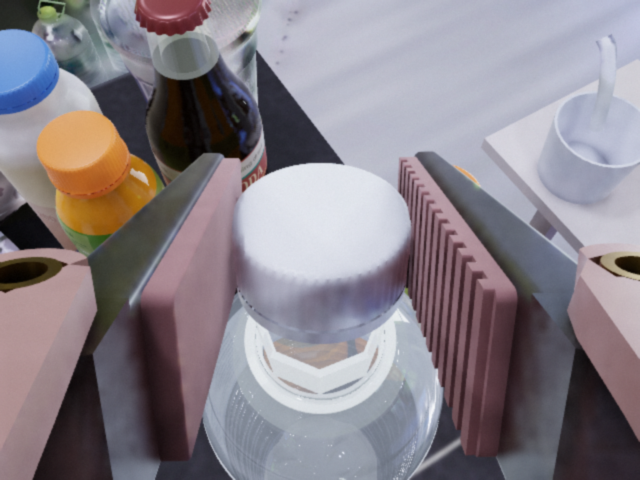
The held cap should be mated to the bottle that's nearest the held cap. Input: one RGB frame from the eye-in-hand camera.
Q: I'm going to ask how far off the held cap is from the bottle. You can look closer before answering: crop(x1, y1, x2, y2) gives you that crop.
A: crop(210, 160, 500, 450)
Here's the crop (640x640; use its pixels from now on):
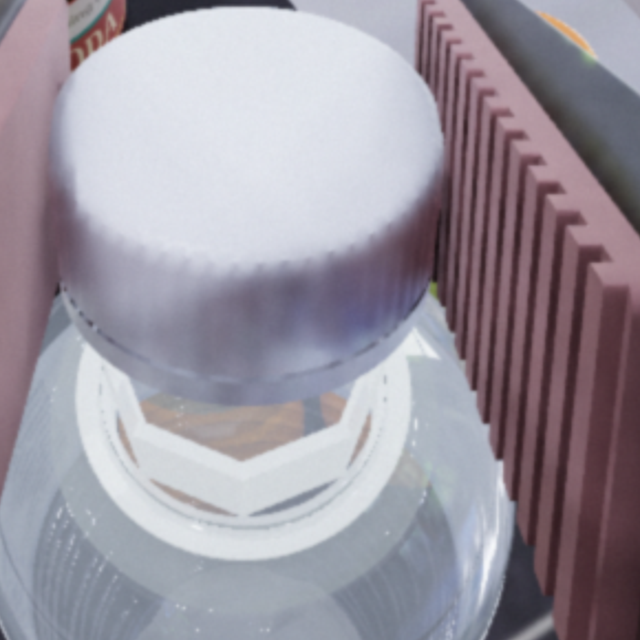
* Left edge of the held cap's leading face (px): x=59, y=257
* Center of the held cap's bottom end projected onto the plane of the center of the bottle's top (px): x=245, y=286
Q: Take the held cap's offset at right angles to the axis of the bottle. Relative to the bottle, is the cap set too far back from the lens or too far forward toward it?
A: Too far back from the lens, 4.2 mm.
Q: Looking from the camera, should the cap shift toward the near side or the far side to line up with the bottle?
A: Near side
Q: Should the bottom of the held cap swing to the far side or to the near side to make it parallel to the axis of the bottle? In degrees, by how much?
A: Far side, 18 degrees
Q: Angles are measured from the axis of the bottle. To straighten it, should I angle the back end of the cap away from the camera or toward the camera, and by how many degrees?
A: Toward the camera, 18 degrees
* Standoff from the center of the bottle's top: 6.0 mm
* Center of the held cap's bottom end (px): x=244, y=256
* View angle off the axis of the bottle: 22 degrees
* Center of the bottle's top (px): x=242, y=332
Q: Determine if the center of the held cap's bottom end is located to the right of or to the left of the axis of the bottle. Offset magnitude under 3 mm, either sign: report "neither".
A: neither
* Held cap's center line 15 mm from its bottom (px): x=245, y=115
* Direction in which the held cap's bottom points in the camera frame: [0.00, 0.73, 0.68]
